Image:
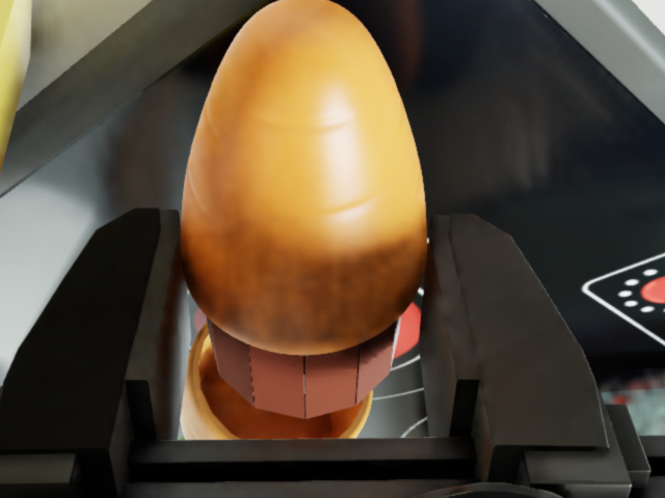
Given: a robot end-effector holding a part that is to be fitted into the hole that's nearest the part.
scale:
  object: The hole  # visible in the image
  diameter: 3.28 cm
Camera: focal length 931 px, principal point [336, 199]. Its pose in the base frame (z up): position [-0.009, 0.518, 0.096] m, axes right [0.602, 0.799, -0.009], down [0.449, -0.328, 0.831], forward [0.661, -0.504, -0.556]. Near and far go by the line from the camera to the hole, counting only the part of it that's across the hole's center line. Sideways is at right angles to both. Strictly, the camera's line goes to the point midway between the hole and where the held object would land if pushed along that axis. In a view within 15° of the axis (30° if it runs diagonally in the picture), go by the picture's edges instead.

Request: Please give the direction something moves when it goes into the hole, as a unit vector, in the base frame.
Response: [0.61, -0.79, 0.10]
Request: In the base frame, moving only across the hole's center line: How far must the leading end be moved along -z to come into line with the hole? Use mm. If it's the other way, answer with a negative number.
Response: 7
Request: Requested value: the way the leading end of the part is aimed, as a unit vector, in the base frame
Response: [0.78, -0.62, 0.11]
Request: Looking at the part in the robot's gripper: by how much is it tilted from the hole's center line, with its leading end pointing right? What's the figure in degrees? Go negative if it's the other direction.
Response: 13
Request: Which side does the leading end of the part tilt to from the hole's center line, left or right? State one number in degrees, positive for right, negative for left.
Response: 13
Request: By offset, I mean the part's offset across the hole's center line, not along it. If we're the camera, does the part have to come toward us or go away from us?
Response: away from us
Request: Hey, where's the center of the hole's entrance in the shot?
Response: [283, 373]
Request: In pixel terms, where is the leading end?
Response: [304, 333]
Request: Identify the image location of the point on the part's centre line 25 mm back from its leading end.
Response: [304, 244]
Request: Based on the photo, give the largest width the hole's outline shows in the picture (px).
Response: 170
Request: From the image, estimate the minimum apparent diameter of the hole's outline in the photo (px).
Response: 148
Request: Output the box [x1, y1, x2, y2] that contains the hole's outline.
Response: [199, 301, 362, 453]
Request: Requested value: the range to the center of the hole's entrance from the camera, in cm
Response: 18.7 cm
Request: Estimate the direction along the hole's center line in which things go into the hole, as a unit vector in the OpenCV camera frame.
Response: [-0.27, 0.61, 0.74]
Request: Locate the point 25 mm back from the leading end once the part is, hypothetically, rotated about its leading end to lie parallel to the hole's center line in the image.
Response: [344, 248]
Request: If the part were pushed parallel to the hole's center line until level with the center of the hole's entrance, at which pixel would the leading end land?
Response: [269, 405]
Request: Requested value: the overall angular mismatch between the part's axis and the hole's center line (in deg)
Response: 14
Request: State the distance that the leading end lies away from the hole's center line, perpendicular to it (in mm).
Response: 8
